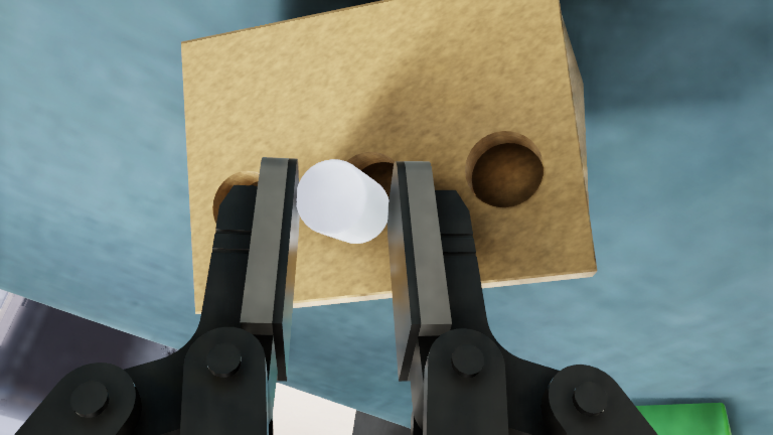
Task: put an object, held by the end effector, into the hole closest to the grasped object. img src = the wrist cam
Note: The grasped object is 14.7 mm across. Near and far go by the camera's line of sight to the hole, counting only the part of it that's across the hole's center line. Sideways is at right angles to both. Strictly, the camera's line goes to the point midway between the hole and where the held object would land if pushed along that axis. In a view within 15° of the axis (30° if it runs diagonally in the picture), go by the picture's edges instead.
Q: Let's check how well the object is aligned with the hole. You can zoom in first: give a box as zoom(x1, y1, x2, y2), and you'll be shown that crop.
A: zoom(240, 120, 460, 340)
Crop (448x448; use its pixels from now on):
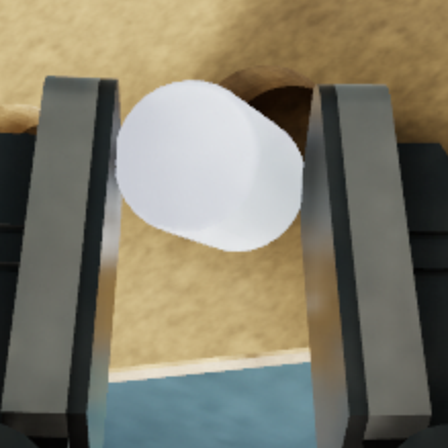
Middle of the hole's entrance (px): (262,139)
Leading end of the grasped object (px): (240,183)
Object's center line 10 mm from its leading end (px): (213,169)
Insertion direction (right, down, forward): [0.24, 0.12, 0.96]
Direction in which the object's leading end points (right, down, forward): [0.24, 0.13, 0.96]
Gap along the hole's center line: 0.002 m
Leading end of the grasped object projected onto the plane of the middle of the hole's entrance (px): (246,186)
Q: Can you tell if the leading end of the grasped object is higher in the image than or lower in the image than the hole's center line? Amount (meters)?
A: 0.005 m lower
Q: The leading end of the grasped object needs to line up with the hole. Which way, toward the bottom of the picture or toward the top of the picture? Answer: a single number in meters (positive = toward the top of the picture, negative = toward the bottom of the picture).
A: 0.005
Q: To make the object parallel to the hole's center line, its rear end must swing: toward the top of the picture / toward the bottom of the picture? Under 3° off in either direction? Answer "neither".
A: neither
